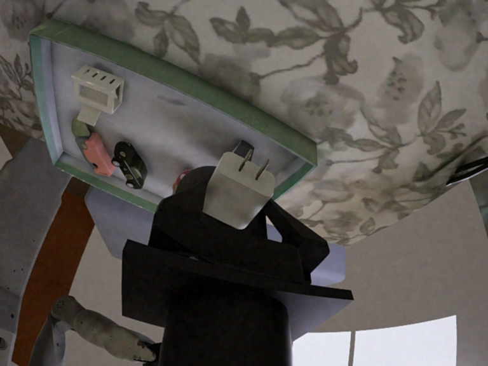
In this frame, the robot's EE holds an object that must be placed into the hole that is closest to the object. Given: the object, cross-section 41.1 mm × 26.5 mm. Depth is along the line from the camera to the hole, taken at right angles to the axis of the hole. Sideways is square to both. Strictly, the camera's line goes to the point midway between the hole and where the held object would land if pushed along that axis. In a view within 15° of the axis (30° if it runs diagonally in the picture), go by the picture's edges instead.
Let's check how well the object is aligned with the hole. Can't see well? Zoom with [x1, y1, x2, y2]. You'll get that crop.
[160, 130, 290, 260]
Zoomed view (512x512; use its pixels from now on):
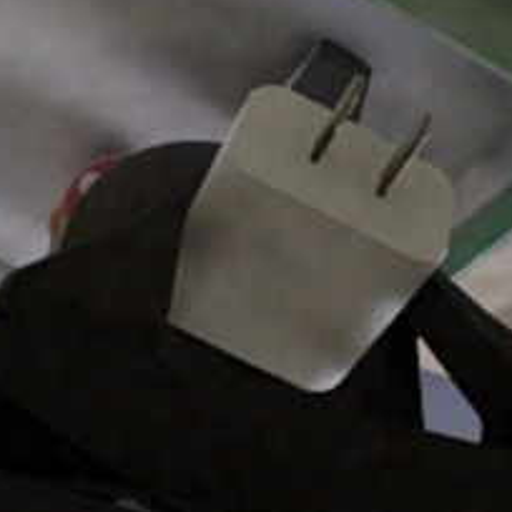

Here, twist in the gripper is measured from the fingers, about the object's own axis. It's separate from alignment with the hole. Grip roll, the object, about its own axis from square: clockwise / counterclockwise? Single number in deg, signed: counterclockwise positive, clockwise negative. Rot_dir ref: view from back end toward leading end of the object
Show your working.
Across its leading end, its midline runs from (161, 264) to (345, 355)
Square in the fingers, that would run from (157, 276) to (347, 342)
So it's rolled about 9° clockwise
Answer: -9

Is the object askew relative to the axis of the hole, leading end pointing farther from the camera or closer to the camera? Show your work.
If it were straight, the object would be seen about 34° from end-on
It's seen about 43° from end-on
Its back end leans 43 - 34 = 9° farther from the camera, so its leading end points closer to the camera
Answer: closer

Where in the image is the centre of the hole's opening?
(236, 301)

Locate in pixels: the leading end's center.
(254, 310)

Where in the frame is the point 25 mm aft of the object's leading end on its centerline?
(306, 232)

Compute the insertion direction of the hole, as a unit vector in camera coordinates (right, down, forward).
[-0.49, 0.44, 0.75]

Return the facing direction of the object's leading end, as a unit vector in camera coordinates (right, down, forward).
[-0.43, 0.64, 0.64]

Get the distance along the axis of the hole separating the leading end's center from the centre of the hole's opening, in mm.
5.9

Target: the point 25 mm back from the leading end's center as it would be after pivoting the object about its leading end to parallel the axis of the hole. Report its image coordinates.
(314, 260)

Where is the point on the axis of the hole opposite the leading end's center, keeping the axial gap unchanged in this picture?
(248, 290)

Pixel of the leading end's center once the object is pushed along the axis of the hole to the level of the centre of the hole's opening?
(242, 320)
